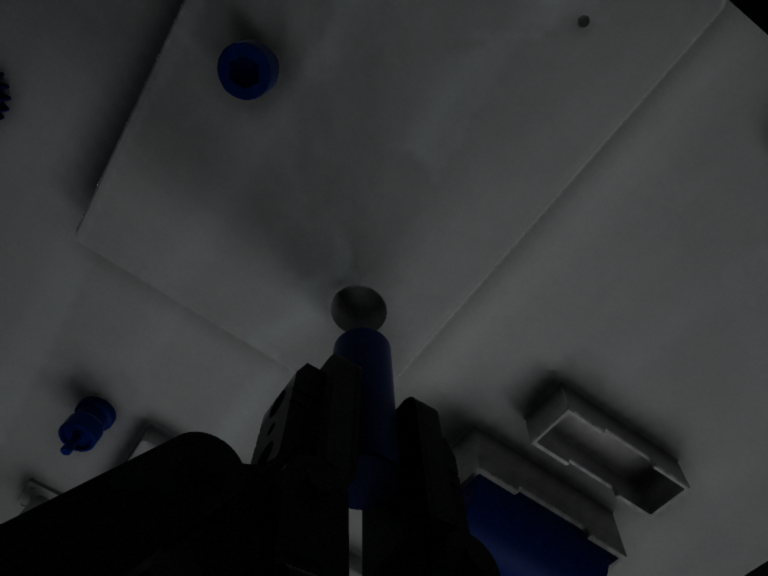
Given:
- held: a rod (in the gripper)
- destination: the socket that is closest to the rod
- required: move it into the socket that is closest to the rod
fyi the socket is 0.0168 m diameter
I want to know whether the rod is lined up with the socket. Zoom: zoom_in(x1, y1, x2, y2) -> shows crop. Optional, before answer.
zoom_in(210, 200, 530, 520)
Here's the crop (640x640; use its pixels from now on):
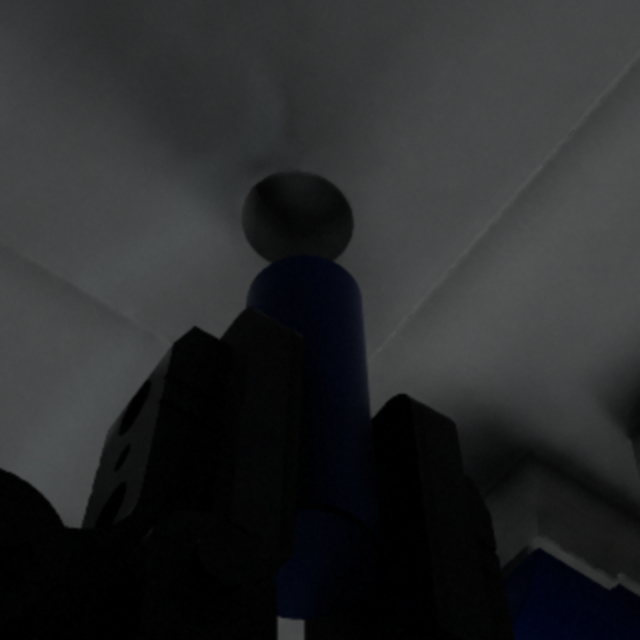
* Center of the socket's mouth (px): (296, 221)
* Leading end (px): (304, 303)
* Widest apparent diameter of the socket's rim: 112 px
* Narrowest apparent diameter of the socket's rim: 97 px
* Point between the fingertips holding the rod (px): (304, 453)
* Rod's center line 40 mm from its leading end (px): (303, 503)
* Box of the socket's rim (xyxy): [241, 171, 352, 269]
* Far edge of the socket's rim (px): (286, 268)
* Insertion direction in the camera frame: [0.08, -0.45, 0.89]
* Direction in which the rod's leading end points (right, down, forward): [-0.03, -0.45, 0.89]
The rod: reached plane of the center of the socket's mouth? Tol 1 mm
No
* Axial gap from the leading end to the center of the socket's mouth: 16 mm
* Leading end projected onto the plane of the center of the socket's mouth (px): (316, 244)
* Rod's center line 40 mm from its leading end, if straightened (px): (262, 502)
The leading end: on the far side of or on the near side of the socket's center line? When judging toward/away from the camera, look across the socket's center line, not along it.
Far side
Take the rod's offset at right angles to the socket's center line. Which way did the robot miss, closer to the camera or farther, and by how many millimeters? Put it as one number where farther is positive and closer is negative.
+3 mm
